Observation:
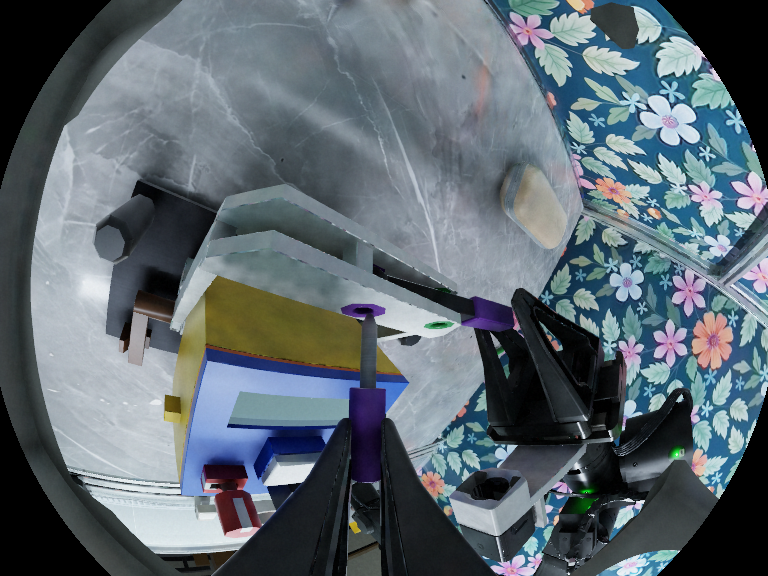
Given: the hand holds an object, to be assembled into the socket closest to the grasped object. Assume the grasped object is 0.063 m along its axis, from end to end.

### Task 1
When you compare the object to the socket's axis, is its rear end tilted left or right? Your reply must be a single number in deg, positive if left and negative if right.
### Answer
+1
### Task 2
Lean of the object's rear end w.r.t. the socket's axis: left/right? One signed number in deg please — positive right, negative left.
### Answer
-1
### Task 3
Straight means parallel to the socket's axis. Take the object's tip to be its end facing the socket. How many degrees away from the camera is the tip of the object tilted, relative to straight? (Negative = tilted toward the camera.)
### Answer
-4°
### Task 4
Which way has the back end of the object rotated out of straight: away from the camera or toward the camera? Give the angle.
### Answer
Away from the camera, 4°
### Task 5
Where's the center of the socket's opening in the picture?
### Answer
[363, 311]
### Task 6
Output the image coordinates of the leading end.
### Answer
[369, 313]
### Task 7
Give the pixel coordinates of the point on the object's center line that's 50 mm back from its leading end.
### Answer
[366, 445]
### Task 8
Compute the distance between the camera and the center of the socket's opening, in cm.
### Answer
10.6 cm
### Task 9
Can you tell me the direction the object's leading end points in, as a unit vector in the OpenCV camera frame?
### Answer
[0.02, -0.94, 0.33]
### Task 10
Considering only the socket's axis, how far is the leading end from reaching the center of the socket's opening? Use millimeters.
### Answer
1.1 mm
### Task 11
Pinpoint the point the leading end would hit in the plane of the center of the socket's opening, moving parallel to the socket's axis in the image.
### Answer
[369, 311]
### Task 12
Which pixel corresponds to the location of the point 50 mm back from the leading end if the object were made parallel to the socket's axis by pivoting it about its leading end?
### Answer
[370, 447]
